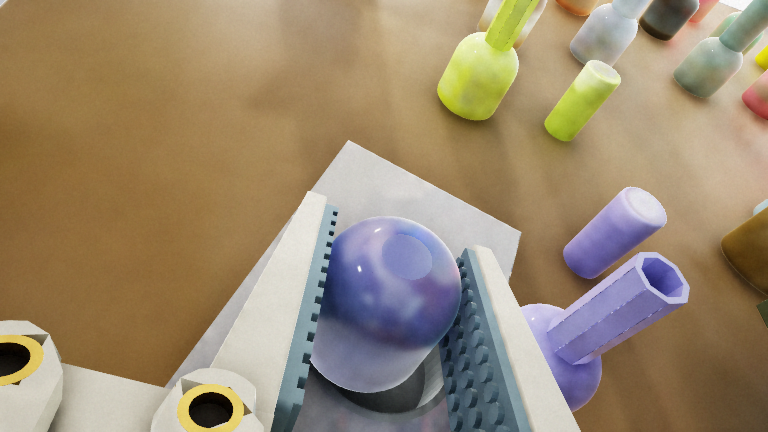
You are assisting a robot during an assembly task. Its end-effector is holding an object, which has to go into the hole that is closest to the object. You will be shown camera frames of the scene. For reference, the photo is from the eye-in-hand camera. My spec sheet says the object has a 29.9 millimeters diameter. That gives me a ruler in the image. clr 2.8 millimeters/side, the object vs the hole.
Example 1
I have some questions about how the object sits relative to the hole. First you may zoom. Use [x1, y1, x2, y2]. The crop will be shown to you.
[120, 82, 470, 432]
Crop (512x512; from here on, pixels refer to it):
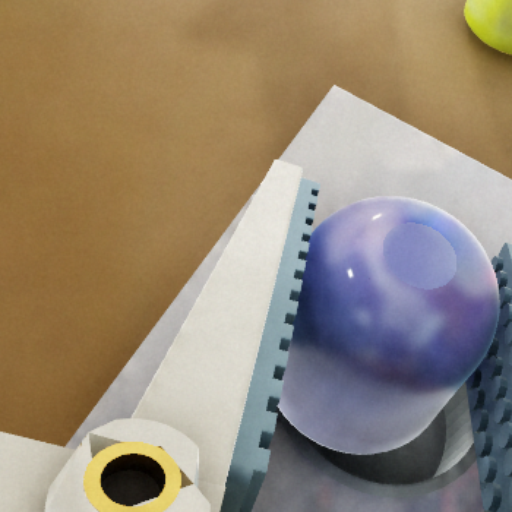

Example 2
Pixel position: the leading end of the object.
[353, 365]

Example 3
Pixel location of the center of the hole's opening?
[386, 373]

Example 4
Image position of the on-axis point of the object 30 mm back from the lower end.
[414, 264]

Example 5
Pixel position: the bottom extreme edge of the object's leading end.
[350, 457]

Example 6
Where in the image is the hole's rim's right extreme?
[484, 387]

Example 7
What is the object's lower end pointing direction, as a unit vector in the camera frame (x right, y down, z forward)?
[-0.30, 0.61, 0.74]

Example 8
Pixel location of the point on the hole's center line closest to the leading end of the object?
[390, 368]

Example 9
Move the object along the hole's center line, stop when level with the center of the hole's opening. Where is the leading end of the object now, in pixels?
[349, 370]

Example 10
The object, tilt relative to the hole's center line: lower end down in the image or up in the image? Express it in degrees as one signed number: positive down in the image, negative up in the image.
+1

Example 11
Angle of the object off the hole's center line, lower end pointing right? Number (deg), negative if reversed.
+1

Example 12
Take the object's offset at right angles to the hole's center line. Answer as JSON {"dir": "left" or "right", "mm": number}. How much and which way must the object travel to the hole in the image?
{"dir": "right", "mm": 6.3}

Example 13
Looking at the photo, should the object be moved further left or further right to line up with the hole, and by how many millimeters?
Further right, 6.3 mm

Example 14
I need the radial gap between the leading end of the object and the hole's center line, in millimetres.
6.3 mm
